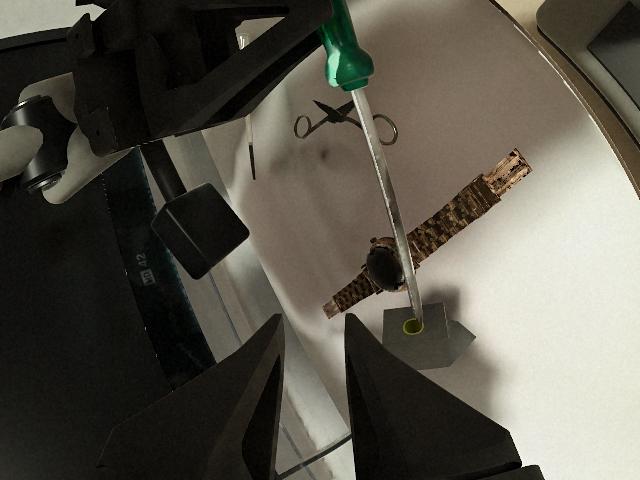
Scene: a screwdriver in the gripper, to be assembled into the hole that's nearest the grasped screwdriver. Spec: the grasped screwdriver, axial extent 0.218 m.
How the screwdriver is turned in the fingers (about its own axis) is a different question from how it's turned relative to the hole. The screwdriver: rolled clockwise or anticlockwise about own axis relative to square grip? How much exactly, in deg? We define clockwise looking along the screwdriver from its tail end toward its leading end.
Can't tell exactly from this view: somewhere between 11° anticlockwise and 42° anticlockwise. A closer look or another angle would help.
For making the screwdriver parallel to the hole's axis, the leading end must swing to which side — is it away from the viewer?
yes
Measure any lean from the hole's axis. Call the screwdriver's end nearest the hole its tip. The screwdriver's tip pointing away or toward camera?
toward
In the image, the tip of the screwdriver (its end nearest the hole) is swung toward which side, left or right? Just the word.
right
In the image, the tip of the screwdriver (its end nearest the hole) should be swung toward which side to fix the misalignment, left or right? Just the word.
left
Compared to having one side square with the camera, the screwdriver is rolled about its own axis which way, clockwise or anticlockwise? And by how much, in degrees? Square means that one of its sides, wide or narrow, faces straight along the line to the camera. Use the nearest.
Can't tell exactly from this view: somewhere between 18° clockwise and 13° anticlockwise. I'd look again from closer, or from another side.
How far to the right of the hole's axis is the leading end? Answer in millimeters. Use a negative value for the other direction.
+4.0
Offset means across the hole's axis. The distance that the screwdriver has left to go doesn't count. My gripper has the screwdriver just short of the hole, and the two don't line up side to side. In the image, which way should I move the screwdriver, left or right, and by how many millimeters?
Left, 4.0 mm
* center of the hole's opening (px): [413, 326]
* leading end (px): [420, 326]
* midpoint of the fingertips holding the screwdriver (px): [337, 4]
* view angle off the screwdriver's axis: 50°
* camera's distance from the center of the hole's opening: 17.6 cm
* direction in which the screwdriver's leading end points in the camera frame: [0.32, 0.88, 0.35]
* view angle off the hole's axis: 40°
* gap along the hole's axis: 0.7 mm
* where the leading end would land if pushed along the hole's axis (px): [421, 326]
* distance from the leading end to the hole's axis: 4.2 mm
